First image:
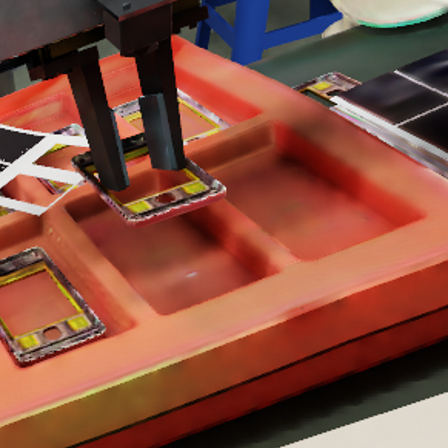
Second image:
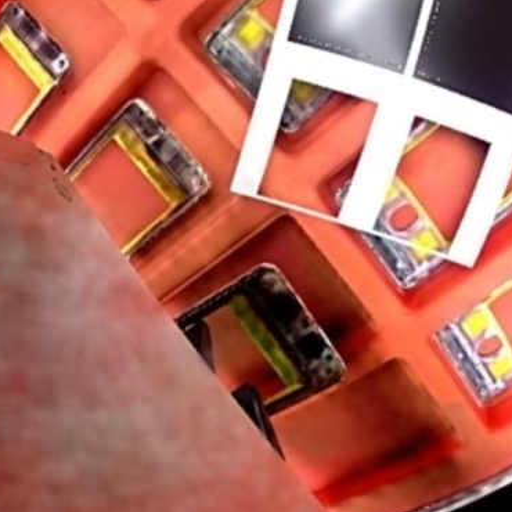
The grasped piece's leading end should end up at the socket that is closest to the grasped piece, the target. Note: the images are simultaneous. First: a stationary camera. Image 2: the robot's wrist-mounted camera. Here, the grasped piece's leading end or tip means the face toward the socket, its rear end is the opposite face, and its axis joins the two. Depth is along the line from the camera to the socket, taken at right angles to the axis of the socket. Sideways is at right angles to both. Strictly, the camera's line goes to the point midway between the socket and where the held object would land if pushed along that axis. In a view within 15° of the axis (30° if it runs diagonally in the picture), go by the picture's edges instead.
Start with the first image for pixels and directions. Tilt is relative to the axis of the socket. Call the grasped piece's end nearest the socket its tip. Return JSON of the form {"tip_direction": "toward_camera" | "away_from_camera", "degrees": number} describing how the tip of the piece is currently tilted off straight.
{"tip_direction": "toward_camera", "degrees": 4}
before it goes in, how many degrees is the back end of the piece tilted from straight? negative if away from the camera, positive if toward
-4°
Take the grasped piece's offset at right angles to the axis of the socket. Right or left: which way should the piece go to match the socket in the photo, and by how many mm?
Right, 8 mm
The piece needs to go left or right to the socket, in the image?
Right
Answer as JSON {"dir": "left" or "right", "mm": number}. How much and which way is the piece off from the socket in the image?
{"dir": "left", "mm": 8}
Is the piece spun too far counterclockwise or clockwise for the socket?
Clockwise
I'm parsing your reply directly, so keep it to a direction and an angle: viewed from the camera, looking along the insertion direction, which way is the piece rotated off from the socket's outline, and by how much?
clockwise 5°
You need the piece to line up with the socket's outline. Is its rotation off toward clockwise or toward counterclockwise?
It's off toward clockwise.
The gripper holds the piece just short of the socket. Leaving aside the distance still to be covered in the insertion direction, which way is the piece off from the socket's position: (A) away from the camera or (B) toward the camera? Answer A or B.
A
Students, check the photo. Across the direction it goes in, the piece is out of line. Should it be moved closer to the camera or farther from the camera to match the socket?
Closer
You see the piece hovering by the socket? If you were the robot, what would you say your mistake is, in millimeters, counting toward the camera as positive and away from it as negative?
-5 mm
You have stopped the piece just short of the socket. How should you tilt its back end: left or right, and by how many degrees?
Right, 2°
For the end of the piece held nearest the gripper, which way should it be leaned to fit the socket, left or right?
right
